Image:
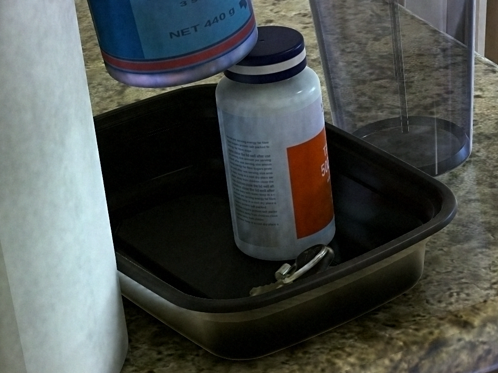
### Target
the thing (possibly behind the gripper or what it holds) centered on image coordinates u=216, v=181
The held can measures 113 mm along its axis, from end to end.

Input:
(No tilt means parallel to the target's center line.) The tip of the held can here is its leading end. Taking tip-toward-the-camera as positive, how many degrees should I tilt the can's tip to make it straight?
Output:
3 degrees
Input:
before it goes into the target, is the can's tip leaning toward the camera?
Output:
no
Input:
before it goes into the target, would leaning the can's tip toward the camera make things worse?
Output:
no
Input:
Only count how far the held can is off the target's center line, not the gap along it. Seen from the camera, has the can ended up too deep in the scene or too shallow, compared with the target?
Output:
Too shallow
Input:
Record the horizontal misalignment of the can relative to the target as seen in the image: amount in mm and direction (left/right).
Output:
7.8 mm left
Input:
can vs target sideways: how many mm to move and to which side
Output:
7.8 mm, right
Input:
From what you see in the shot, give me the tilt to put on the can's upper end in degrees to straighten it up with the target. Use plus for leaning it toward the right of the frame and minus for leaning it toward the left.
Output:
6°
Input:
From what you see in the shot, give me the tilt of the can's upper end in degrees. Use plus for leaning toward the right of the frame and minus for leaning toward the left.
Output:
-6°
